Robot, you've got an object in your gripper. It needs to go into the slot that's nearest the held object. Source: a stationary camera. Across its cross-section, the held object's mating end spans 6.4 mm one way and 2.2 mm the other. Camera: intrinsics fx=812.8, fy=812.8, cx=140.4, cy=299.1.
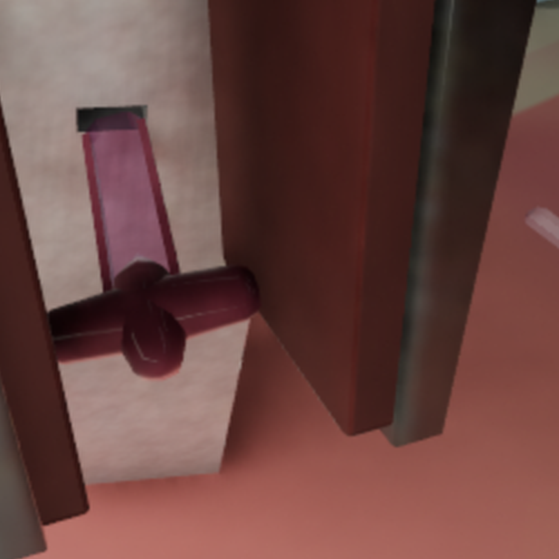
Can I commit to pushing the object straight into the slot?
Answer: Not yet. Twist the object 14° clockwise, as seen from its back end. Then slide it straight in.
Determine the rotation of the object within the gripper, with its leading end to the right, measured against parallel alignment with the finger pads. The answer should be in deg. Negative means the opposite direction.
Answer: +9
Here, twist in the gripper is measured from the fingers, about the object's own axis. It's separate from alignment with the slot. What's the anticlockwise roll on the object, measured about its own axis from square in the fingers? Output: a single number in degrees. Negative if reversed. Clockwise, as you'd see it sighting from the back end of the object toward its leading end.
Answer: +10
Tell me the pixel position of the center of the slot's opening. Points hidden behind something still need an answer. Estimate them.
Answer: (111, 118)
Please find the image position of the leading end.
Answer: (113, 123)
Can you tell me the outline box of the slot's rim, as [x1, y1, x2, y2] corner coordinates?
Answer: [76, 105, 147, 132]
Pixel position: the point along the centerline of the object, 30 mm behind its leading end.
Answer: (156, 359)
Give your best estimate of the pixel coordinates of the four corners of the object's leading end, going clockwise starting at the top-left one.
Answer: (83, 122), (138, 107), (142, 123), (89, 137)
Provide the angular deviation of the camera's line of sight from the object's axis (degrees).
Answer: 36°
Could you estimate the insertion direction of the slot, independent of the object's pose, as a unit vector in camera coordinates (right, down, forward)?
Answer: [-0.12, -0.75, 0.66]
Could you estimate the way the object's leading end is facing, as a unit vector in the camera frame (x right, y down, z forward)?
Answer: [-0.13, -0.74, 0.66]
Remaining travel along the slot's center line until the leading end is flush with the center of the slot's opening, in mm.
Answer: 1 mm
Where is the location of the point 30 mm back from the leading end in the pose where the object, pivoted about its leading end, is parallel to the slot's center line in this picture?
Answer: (150, 361)
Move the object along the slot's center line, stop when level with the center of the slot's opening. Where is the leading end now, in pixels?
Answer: (112, 118)
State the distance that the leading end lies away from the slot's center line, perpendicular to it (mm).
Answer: 0 mm
